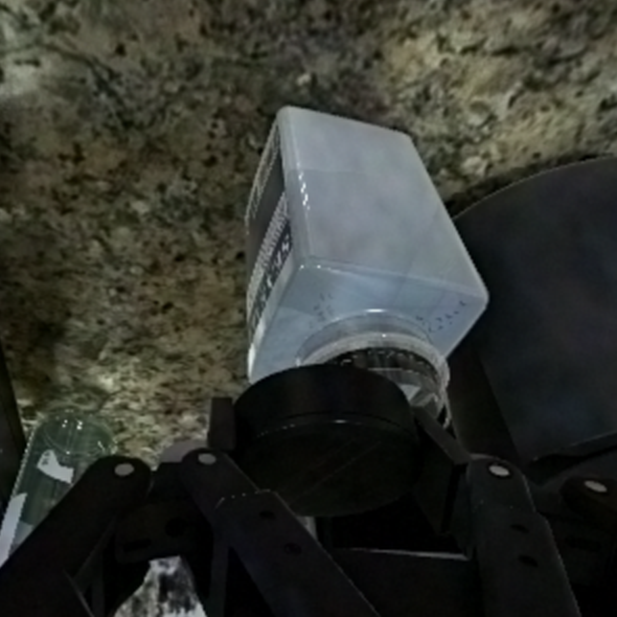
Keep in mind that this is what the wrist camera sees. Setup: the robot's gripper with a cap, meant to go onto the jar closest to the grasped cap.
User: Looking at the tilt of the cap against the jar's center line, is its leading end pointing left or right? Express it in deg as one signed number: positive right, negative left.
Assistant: 0
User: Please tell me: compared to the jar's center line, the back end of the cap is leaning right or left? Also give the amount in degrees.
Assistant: 0°
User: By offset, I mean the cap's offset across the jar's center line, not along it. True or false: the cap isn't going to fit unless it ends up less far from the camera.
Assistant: False
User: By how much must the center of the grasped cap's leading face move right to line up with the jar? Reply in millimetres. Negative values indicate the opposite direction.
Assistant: 17.9
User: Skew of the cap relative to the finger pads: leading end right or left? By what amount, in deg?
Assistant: 0°
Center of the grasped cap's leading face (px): x=317, y=419
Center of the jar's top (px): x=376, y=424
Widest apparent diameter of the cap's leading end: 180 px
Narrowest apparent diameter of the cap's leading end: 101 px
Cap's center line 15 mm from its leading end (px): x=323, y=463
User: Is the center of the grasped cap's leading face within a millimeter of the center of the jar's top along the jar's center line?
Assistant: No
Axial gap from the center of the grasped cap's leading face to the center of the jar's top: 8.7 mm
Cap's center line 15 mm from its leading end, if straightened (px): x=323, y=463
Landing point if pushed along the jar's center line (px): x=314, y=396
